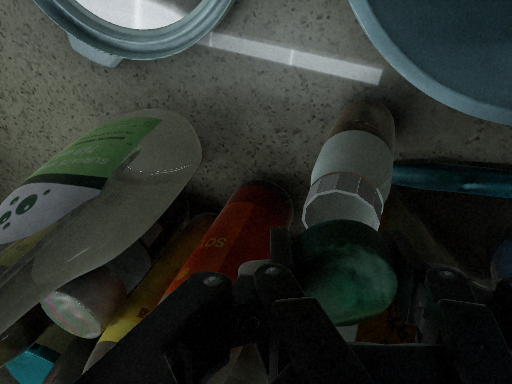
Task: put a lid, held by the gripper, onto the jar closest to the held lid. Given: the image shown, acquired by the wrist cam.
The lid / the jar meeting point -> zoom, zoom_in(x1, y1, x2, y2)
zoom_in(260, 140, 430, 310)
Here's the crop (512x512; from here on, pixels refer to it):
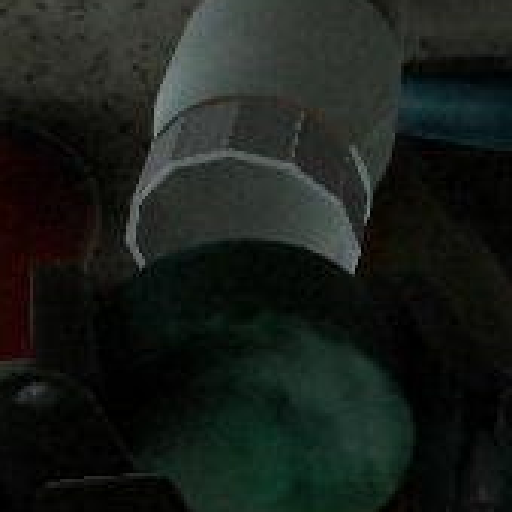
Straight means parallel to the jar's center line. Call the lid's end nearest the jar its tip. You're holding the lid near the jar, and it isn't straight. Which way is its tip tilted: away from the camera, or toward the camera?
away
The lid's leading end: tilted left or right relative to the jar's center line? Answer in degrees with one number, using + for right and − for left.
-17
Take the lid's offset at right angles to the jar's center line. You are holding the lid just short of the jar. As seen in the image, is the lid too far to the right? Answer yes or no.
Yes
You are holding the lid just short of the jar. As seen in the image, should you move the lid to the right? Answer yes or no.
No
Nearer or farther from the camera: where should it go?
farther
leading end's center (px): [230, 361]
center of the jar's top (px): [238, 246]
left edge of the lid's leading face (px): [76, 349]
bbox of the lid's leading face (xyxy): [79, 236, 384, 470]
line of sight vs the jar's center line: 40°
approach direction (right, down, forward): [0.32, -0.56, 0.76]
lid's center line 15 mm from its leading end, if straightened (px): [210, 443]
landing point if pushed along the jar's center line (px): [259, 237]
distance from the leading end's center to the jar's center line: 3.8 mm
